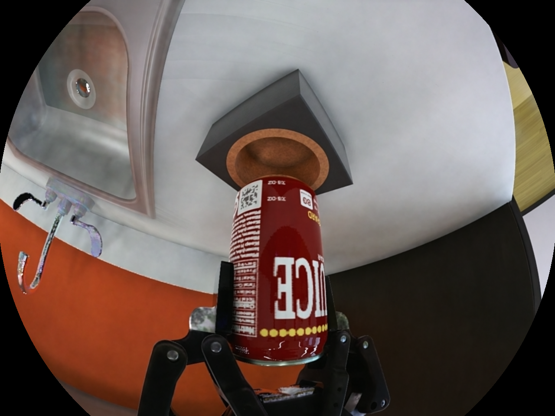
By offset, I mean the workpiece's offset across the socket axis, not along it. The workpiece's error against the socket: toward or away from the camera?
Away
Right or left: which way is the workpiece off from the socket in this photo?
It's off to the right.
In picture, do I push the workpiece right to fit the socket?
No
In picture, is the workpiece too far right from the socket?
Yes
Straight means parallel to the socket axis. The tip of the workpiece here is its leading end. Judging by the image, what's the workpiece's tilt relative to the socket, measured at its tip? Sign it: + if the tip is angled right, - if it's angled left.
-3.7°
